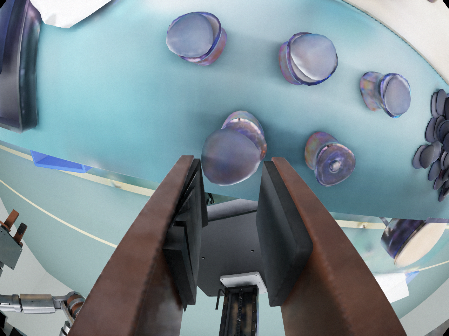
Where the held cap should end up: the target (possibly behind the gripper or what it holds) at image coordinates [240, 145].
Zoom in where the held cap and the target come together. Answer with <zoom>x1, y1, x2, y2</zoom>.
<zoom>180, 80, 290, 190</zoom>
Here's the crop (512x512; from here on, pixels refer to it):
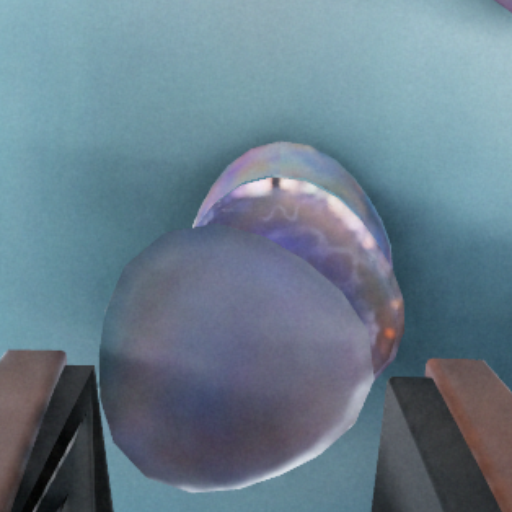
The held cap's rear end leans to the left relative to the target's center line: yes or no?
No
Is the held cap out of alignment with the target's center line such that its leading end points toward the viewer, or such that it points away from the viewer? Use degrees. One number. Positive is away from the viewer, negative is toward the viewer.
+8
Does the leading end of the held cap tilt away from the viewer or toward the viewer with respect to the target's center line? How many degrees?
Away, 8°
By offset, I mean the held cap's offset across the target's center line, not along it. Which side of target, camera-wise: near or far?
Near.
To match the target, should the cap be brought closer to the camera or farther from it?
Farther
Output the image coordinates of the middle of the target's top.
(281, 306)
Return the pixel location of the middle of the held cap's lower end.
(228, 362)
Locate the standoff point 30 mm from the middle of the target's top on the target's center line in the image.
(264, 464)
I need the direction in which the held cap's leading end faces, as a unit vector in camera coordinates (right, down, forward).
[0.00, -0.33, 0.94]
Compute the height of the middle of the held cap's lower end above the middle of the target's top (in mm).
20 mm
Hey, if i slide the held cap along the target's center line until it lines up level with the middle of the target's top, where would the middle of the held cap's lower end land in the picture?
(247, 280)
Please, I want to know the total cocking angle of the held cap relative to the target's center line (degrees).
9°
